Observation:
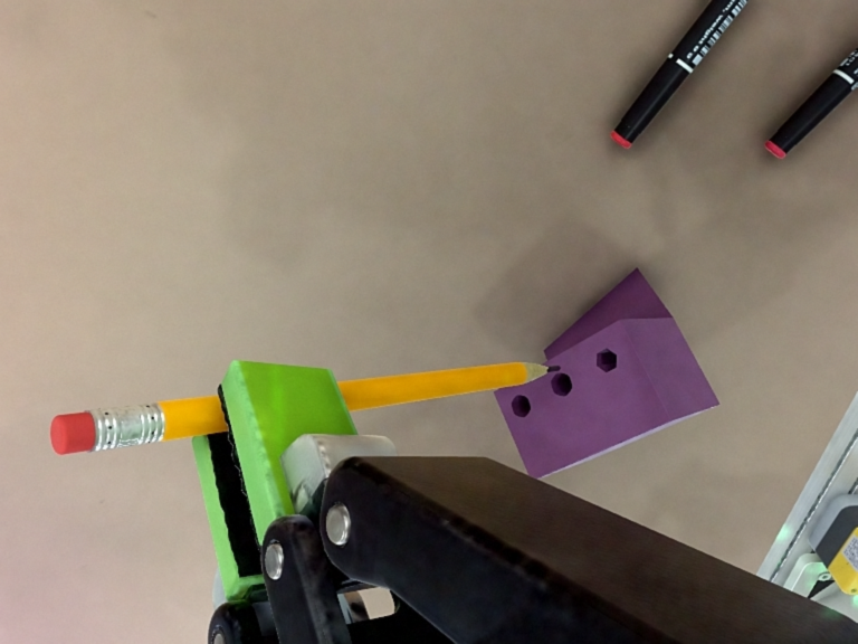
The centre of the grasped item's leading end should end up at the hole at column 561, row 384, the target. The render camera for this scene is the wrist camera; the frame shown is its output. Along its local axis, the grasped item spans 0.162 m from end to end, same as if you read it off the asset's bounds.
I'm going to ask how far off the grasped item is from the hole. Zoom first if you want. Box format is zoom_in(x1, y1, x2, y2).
zoom_in(500, 330, 620, 450)
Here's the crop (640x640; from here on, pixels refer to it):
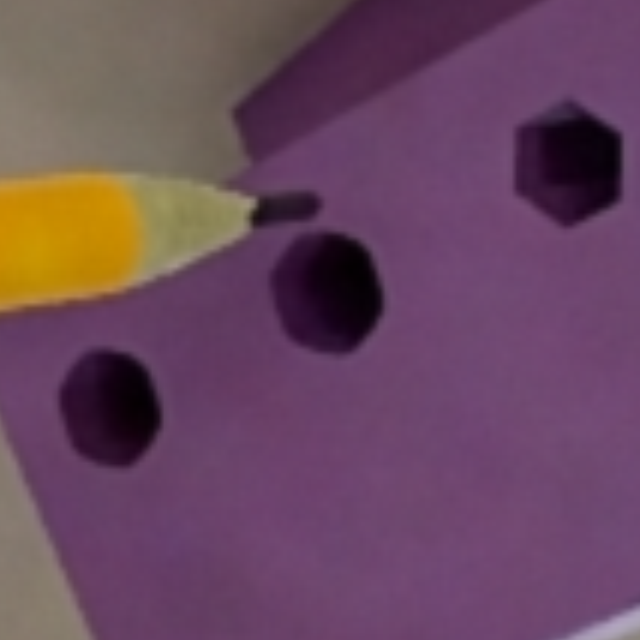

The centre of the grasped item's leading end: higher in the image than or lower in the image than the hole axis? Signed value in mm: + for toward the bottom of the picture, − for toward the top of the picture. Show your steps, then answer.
Leading end at [316, 203], hole at [326, 292]
Gap along the axis ≈ 9.1 mm
Pushed straight in, it lands at [385, 193]
Its miss has a component of 88.3 px toward the top of the picture
Scale that way ≈ 14.58 px/mm
Offset = 88.3 / 14.58 = 6.1 mm
Final answer: -6.1

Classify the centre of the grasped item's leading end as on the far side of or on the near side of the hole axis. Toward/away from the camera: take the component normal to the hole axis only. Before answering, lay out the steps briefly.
Leading end at [316, 203], hole at [326, 292]
Gap along the axis ≈ 9.1 mm
Pushed straight in, it lands at [385, 193]
Its miss has a component of 75.2 px to the near side
Scale that way ≈ 12.74 px/mm
Offset = 75.2 / 12.74 = 5.9 mm
Final answer: Near side

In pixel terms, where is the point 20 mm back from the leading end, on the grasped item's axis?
[151, 225]

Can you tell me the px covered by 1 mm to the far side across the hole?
12.6

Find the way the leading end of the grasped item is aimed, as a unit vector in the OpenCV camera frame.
[0.67, -0.02, 0.74]
